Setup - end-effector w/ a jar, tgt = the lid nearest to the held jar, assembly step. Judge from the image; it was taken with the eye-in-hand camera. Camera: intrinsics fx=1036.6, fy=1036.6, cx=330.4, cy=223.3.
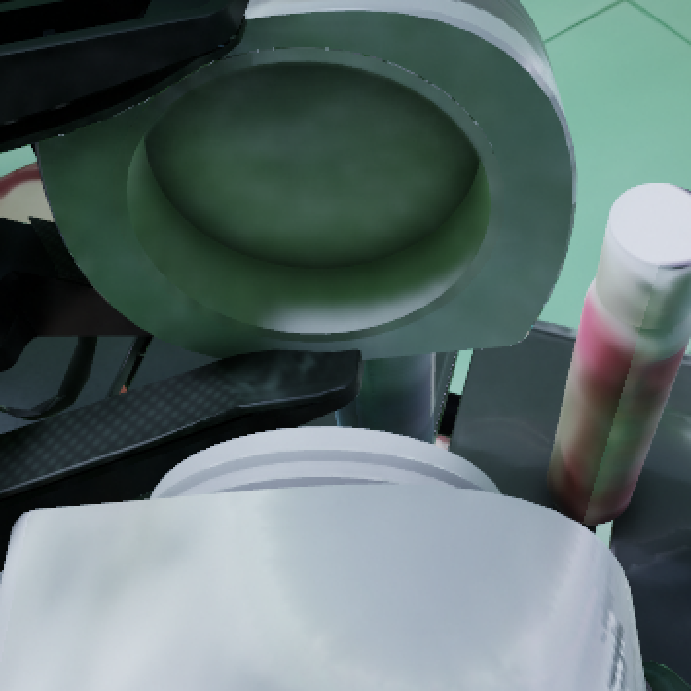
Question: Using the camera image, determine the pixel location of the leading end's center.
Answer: (327, 526)
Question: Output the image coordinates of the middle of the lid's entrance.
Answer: (308, 214)
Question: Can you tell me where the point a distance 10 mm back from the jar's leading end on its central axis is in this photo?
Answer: (326, 625)
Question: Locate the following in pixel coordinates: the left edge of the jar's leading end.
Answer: (148, 520)
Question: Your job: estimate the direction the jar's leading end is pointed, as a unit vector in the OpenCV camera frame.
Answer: [0.01, -0.72, 0.70]
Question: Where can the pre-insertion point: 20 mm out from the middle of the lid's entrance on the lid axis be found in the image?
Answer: (297, 362)
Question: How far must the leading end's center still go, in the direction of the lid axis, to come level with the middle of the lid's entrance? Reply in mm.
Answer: 25.0 mm
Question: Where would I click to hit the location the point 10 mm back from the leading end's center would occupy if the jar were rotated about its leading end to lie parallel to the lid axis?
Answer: (323, 622)
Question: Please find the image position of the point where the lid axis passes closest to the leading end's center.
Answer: (294, 407)
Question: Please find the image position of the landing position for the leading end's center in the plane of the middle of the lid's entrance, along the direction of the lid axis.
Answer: (334, 335)
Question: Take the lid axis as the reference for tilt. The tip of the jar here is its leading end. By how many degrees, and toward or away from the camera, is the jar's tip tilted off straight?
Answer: 3 degrees, toward the camera.
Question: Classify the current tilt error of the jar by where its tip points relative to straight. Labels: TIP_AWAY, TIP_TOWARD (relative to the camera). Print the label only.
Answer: TIP_TOWARD
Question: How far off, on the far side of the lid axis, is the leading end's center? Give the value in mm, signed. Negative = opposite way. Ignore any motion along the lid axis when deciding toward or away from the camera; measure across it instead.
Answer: 18.9
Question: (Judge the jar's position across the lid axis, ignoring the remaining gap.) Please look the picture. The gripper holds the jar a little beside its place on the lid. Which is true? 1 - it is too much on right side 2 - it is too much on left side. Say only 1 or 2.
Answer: 1
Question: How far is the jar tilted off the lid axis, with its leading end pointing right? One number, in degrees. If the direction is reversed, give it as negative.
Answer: -1
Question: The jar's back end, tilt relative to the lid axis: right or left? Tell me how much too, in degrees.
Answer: 1° right
